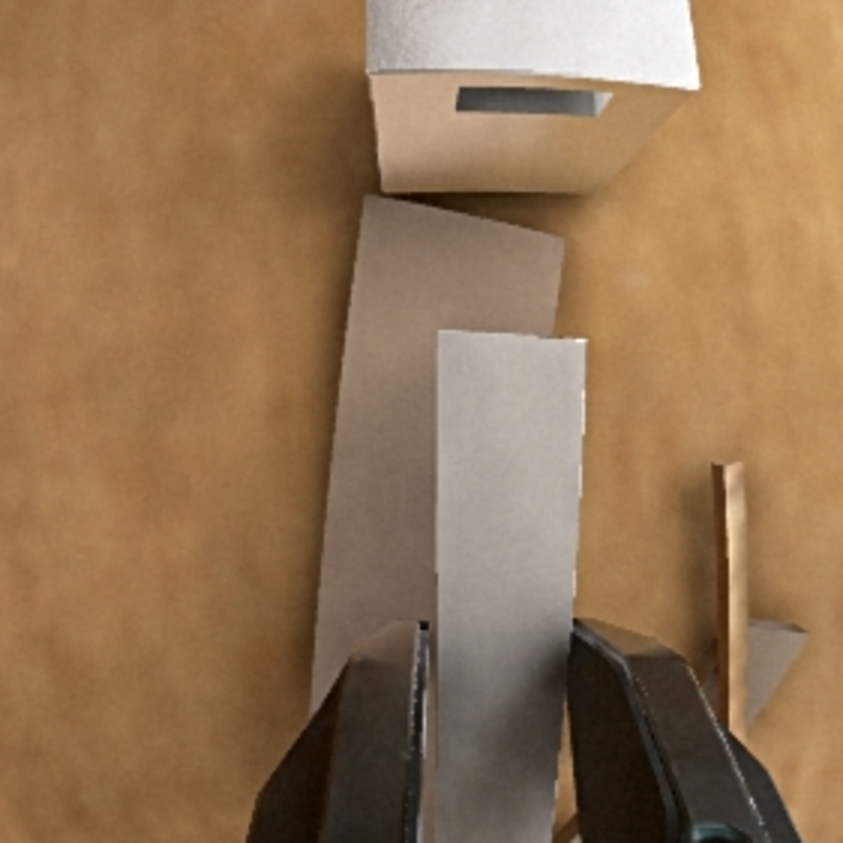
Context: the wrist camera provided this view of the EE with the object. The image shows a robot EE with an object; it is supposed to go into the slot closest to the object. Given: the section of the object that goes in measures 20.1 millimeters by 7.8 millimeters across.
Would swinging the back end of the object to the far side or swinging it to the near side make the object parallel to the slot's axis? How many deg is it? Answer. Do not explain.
near side, 1°

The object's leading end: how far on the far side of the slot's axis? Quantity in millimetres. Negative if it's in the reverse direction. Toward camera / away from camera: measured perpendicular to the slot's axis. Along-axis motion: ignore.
-2.8

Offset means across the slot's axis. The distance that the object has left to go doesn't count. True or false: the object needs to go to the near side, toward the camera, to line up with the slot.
False

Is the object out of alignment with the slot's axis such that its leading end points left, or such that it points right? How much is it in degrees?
right, 3°

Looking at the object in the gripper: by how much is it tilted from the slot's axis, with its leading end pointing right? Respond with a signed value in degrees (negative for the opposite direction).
3

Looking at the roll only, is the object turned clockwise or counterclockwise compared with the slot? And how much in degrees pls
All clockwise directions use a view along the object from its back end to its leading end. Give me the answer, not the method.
counterclockwise, 11°

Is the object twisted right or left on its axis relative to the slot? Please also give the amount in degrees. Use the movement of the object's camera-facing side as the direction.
left, 11°

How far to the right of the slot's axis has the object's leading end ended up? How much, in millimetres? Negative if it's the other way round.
-4.3

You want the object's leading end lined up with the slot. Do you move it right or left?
right

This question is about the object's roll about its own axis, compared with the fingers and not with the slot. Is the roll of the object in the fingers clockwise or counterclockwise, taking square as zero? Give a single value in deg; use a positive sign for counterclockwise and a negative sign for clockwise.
8

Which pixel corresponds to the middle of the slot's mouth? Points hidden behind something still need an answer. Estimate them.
(532, 101)

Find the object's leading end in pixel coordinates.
(513, 334)

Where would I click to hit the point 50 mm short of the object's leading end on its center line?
(498, 674)

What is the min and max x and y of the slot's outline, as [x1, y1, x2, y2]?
[454, 86, 613, 117]

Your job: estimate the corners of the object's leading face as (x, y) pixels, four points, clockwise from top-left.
(437, 330), (586, 335), (583, 339), (445, 334)

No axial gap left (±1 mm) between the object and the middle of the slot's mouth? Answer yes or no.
no

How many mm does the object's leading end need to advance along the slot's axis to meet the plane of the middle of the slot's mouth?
36.4 mm

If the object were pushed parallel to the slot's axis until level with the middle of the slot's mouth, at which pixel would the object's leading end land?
(502, 94)

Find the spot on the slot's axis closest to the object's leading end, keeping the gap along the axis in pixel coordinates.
(543, 335)

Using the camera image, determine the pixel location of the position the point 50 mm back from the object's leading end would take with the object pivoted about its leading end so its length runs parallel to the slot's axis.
(517, 676)
